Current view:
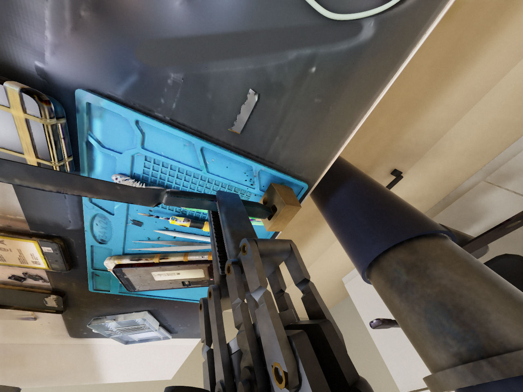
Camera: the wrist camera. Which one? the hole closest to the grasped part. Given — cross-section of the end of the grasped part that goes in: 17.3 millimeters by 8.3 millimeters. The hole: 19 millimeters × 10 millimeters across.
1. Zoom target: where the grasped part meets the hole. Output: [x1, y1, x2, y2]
[220, 180, 320, 280]
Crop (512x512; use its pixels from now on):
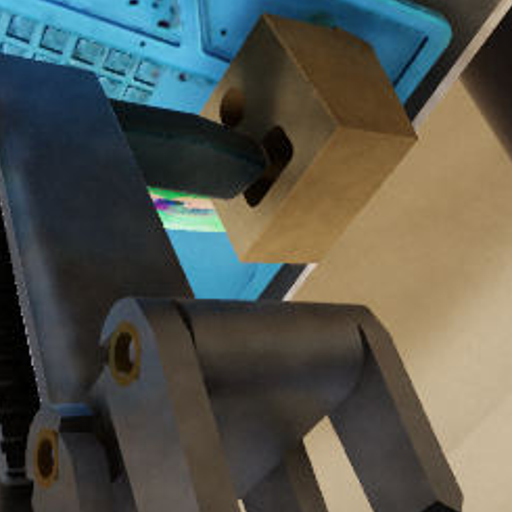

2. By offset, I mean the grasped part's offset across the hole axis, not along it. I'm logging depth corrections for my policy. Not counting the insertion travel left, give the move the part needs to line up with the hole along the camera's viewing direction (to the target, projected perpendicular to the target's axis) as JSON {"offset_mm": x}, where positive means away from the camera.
{"offset_mm": -1.9}

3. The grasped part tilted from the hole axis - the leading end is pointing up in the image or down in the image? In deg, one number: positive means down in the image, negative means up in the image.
3

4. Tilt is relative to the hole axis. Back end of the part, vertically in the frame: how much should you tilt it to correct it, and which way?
3°, down
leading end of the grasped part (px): (256, 166)
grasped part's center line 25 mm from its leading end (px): (157, 150)
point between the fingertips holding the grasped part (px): (20, 128)
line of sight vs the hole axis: 51°
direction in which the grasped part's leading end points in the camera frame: [0.83, 0.19, 0.53]

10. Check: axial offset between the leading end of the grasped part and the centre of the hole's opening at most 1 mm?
yes
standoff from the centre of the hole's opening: 0.8 mm
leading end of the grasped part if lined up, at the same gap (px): (261, 166)
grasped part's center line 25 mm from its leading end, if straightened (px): (158, 156)
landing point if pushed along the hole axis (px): (259, 166)
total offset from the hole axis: 1.9 mm
